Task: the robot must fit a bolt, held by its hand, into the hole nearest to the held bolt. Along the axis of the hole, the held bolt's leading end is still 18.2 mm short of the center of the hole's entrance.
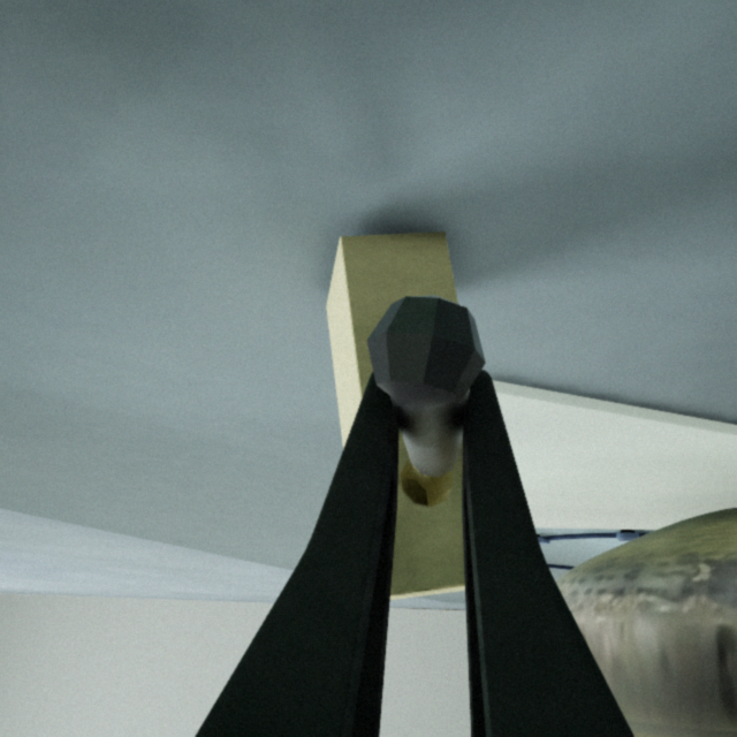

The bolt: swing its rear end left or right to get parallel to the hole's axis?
Right
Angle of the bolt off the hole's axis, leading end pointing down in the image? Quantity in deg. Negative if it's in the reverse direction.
-5
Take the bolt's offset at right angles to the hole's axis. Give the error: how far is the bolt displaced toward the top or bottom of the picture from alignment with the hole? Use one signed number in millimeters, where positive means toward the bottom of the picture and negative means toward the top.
-2.4 mm
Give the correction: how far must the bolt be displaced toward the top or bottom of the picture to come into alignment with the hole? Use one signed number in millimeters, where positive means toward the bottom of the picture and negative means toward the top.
+2.4 mm
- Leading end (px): (434, 451)
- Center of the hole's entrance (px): (427, 479)
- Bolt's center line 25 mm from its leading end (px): (432, 432)
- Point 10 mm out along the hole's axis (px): (436, 470)
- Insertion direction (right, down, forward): [-0.13, 0.33, 0.93]
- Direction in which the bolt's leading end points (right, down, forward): [0.10, 0.25, 0.96]
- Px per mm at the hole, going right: 4.1
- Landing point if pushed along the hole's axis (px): (417, 469)
